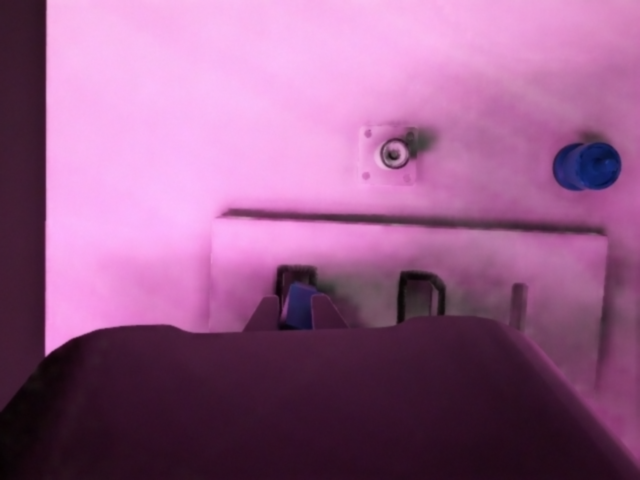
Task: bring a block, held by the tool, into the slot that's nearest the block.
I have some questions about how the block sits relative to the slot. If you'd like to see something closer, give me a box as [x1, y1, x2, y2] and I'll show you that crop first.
[240, 250, 380, 390]
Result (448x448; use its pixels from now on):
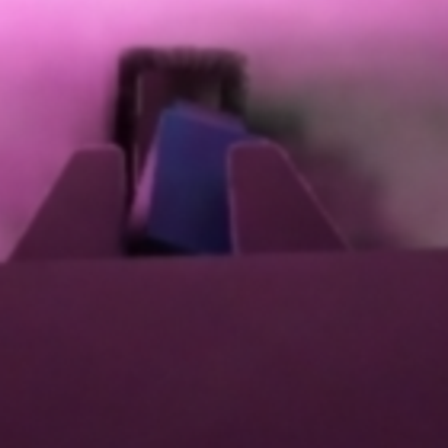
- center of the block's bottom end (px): [178, 201]
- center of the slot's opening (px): [175, 177]
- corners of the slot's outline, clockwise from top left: [138, 70], [221, 73], [212, 283], [129, 280]
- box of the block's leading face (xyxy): [115, 96, 243, 303]
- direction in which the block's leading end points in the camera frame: [-0.04, -0.20, 0.98]
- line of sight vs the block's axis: 18°

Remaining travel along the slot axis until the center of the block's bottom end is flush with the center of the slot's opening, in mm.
Can't tell exactly from nearly end-on: about 0 to 11 mm. A look from the side would help.
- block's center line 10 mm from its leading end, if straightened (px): [177, 226]
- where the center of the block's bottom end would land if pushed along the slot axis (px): [178, 196]

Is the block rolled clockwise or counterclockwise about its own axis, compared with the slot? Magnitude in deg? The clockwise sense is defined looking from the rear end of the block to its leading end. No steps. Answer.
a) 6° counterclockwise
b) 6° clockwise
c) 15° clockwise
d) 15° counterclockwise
c

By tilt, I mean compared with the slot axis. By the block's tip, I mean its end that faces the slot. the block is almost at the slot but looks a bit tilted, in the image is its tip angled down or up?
its tip is angled up.

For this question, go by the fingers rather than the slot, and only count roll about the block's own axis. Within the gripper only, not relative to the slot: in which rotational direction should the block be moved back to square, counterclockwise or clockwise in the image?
Counterclockwise

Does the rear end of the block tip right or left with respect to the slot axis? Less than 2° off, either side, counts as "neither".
neither
